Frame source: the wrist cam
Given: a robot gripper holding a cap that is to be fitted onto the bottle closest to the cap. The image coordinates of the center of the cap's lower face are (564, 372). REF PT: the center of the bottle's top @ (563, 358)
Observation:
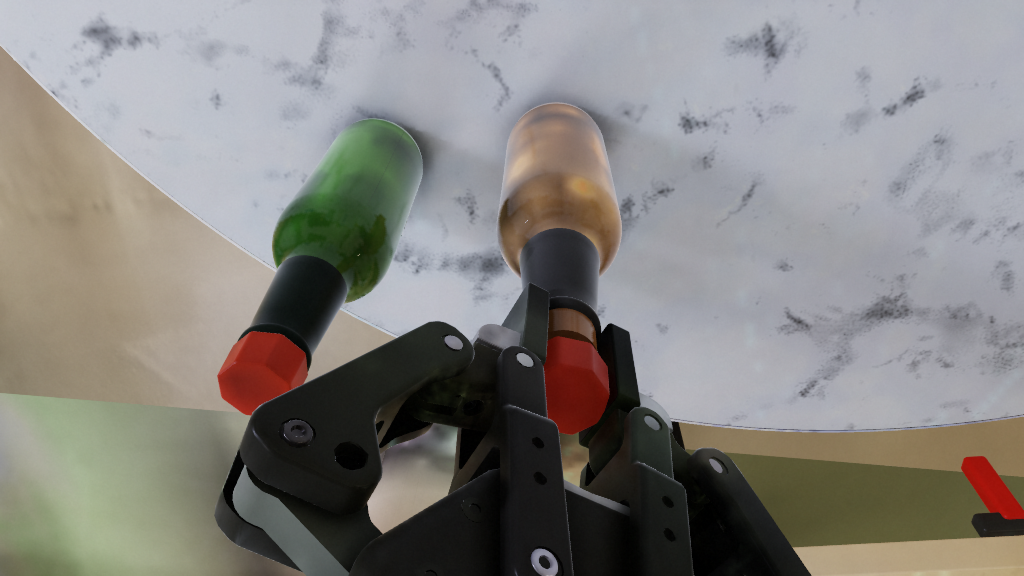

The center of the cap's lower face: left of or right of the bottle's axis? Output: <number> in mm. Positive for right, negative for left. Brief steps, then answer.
Leading end at (564, 372), bottle at (563, 358)
Gap along the axis ≈ 4.4 mm
Pushed straight on, it lands at (563, 362)
Its miss has a component of 0.4 px right
Scale that way ≈ 3.44 px/mm
Offset = 0.4 / 3.44 = 0.1 mm
So: +0.1
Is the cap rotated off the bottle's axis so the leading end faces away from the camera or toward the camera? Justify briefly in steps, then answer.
If it were straight, the cap would be seen about 40° from end-on
It's seen about 34° from end-on
Its rear end leans 40 - 34 = 6° toward the camera, so its leading end points away from the camera
So: Away
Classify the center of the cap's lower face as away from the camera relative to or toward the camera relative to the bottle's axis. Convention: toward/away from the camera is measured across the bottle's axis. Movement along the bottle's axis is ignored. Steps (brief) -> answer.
Leading end at (564, 372), bottle at (563, 358)
Gap along the axis ≈ 4.4 mm
Pushed straight on, it lands at (563, 362)
Its miss has a component of 4.8 px away from the camera
Scale that way ≈ 2.67 px/mm
Offset = 4.8 / 2.67 = 1.8 mm
So: Away
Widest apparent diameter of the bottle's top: 70 px
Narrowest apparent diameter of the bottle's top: 54 px
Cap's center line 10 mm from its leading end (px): (565, 393)
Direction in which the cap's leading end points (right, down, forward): [0.05, -0.45, 0.89]
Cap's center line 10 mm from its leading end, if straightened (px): (565, 396)
